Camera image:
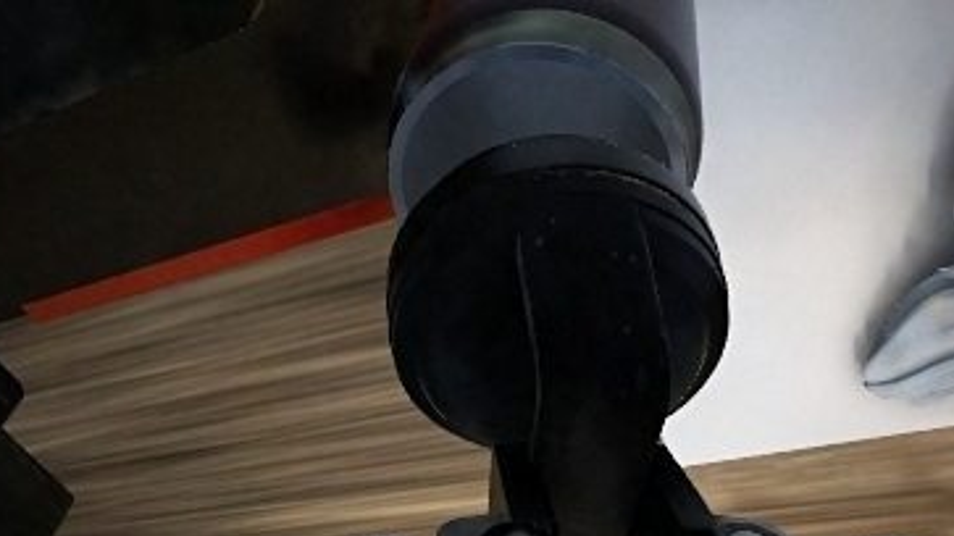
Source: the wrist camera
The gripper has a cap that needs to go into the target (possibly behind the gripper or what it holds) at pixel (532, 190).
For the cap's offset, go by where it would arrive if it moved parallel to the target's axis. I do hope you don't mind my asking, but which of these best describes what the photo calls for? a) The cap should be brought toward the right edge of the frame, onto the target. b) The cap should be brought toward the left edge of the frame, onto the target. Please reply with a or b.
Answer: b

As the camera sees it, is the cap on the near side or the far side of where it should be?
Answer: the far side

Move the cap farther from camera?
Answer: No

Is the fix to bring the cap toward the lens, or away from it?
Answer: Toward the lens, 6 mm.

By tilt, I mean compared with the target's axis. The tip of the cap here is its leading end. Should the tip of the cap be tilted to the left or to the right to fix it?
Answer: The tip should be tilted to the right.

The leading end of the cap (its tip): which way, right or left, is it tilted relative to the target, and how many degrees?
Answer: Left, 11°
